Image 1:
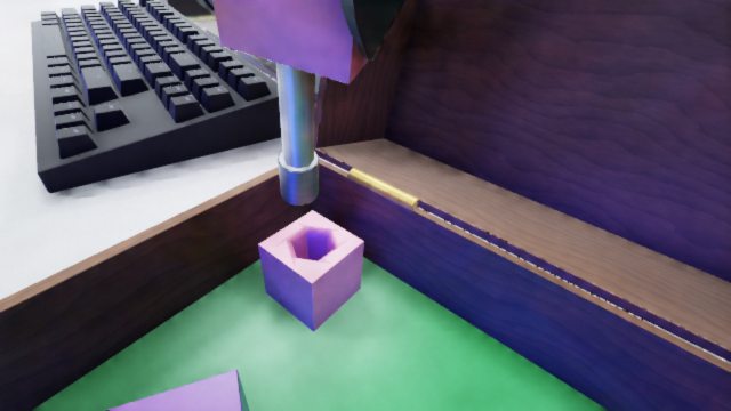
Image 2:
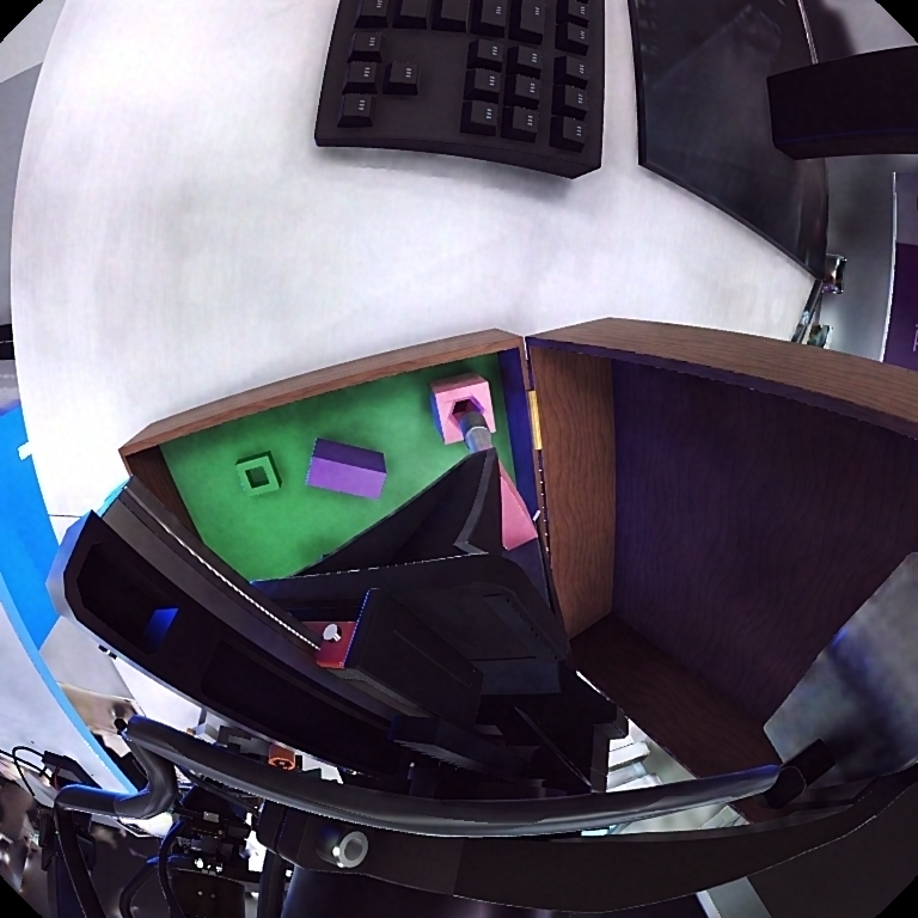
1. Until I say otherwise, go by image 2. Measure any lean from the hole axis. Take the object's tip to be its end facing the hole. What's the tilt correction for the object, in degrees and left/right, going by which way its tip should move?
5° left
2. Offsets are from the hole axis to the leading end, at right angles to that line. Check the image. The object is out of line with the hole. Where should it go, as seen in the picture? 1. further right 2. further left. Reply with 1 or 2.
1
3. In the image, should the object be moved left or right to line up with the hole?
Right
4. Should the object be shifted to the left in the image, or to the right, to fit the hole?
It should be shifted to the right.
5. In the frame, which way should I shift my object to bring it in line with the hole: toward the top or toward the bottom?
bottom
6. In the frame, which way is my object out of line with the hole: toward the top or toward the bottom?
top
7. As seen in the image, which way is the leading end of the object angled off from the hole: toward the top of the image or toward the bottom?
top
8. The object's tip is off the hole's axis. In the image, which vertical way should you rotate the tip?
Down
